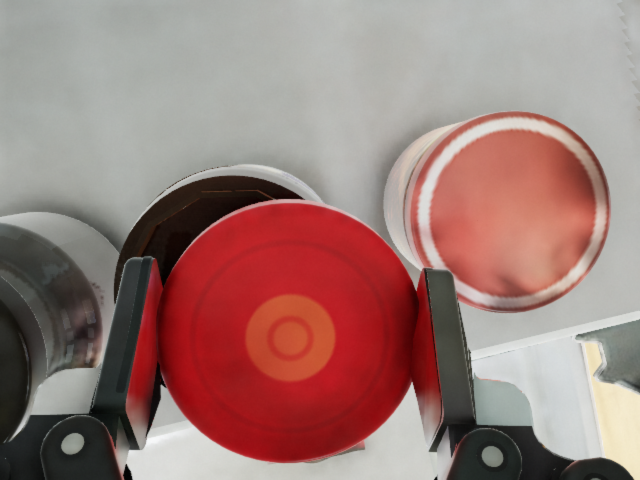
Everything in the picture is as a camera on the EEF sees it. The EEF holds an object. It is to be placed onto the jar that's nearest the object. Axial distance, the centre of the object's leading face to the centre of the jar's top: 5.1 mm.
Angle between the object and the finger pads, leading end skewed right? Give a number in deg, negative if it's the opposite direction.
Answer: -2

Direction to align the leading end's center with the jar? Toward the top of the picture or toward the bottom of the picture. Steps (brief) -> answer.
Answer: Leading end at (289, 326), jar at (231, 300)
Gap along the axis ≈ 5.1 mm
Pushed straight on, it lands at (289, 321)
Its miss has a component of 21.7 px toward the bottom of the picture
Scale that way ≈ 3.8 px/mm
Offset = 21.7 / 3.8 = 5.7 mm
=> Up

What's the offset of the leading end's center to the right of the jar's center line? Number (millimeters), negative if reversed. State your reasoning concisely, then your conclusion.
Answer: Leading end at (289, 326), jar at (231, 300)
Gap along the axis ≈ 5.1 mm
Pushed straight on, it lands at (289, 321)
Its miss has a component of 57.9 px right
Scale that way ≈ 3.88 px/mm
Offset = 57.9 / 3.88 = 14.9 mm
=> 14.9
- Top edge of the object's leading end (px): (289, 198)
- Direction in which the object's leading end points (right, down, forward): [-0.06, -0.13, 0.99]
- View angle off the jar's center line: 13°
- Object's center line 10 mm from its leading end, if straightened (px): (289, 336)
